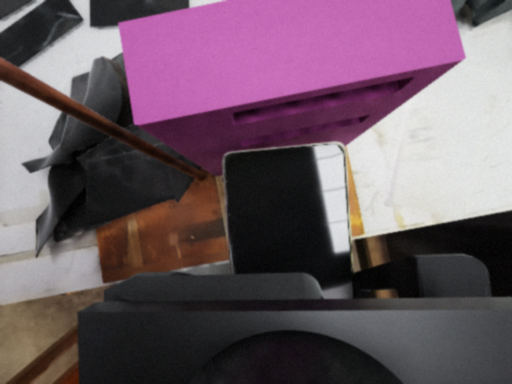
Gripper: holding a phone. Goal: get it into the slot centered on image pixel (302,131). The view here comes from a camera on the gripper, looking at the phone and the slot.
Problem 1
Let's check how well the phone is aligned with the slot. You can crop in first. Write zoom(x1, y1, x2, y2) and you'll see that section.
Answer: zoom(130, 40, 440, 350)
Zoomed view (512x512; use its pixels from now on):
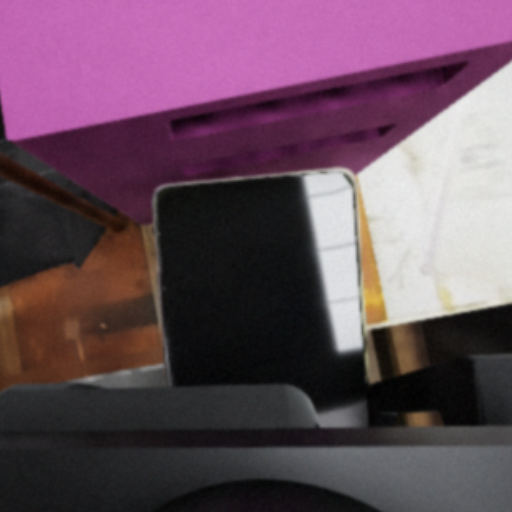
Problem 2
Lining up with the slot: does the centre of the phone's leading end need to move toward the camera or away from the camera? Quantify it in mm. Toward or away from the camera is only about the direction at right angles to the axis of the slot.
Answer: Toward, 1.9 mm
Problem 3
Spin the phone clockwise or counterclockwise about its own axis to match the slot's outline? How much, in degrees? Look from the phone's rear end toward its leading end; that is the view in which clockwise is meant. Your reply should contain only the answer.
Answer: Clockwise, 6.9°
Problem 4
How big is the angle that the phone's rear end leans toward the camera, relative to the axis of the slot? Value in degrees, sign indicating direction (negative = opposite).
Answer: -4.6
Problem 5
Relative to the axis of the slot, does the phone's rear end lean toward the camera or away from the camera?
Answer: Away
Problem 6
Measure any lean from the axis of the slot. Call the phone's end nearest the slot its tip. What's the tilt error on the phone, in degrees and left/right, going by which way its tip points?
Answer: 7.4° right
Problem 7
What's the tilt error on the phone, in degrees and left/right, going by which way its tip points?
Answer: 7.4° right
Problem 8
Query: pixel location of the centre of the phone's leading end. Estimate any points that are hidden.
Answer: (248, 176)
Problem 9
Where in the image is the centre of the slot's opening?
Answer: (285, 151)
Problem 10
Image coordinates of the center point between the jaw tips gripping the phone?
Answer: (265, 411)
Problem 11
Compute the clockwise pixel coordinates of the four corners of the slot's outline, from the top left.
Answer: (180, 166), (398, 123), (381, 137), (184, 176)
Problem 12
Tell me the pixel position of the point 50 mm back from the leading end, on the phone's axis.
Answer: (258, 308)
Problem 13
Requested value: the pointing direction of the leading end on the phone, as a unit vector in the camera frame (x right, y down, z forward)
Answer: [-0.08, -1.00, -0.03]
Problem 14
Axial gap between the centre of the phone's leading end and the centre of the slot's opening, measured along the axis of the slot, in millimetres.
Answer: 5.5 mm
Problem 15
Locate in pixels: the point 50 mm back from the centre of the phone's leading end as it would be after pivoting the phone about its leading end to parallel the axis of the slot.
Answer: (275, 307)
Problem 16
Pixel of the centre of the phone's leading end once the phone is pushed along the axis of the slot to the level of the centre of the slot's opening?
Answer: (245, 162)
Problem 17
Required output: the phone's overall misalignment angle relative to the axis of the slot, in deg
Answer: 8.7°
